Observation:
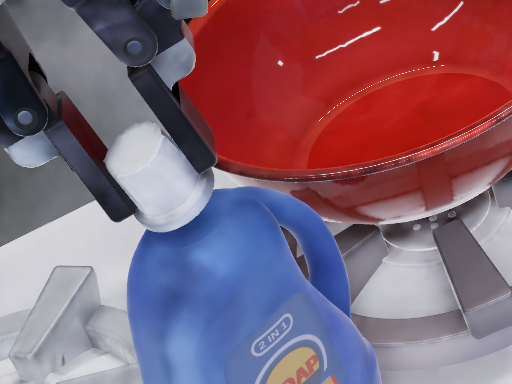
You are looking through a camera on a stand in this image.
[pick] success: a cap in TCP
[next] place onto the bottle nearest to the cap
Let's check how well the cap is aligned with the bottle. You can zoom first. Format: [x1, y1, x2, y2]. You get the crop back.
[90, 100, 300, 310]
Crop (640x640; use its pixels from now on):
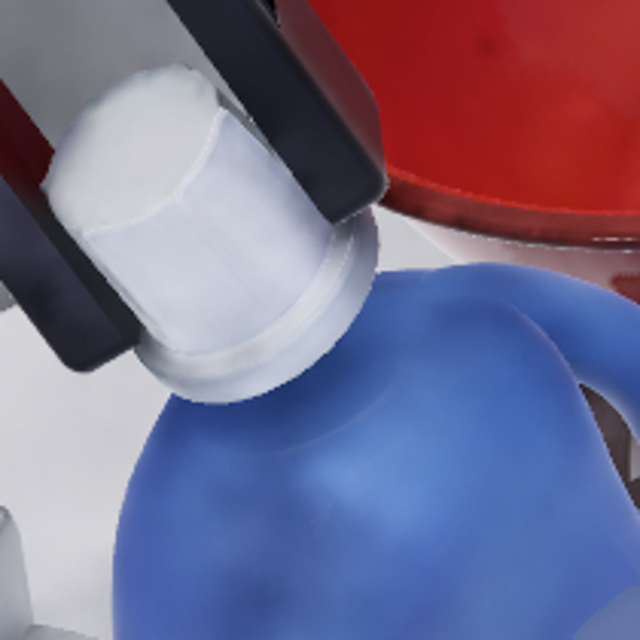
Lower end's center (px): (264, 291)
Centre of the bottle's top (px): (296, 369)
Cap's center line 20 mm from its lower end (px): (152, 170)
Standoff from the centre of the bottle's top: 11.4 mm
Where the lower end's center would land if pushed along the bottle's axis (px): (304, 381)
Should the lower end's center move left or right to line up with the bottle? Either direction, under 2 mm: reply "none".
none
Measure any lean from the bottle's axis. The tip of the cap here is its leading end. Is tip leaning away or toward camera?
away
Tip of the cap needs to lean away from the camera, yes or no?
No
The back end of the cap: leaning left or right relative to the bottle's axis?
Left
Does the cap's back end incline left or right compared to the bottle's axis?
Left
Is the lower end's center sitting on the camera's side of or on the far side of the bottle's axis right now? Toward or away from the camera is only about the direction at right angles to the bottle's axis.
Camera's side
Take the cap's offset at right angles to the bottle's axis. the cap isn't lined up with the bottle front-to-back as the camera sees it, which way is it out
forward, toward the camera
